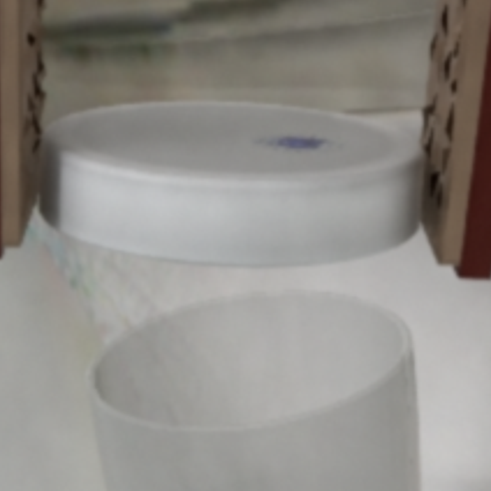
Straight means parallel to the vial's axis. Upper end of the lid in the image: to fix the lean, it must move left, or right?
left

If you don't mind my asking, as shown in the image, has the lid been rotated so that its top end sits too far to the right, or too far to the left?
Its top end sits 11° too far to the right.

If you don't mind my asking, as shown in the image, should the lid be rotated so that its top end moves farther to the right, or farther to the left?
Its top end should move 11° farther to the left.

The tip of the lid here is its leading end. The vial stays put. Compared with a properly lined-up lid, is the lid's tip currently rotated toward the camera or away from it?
The tip is rotated 4° toward the camera.
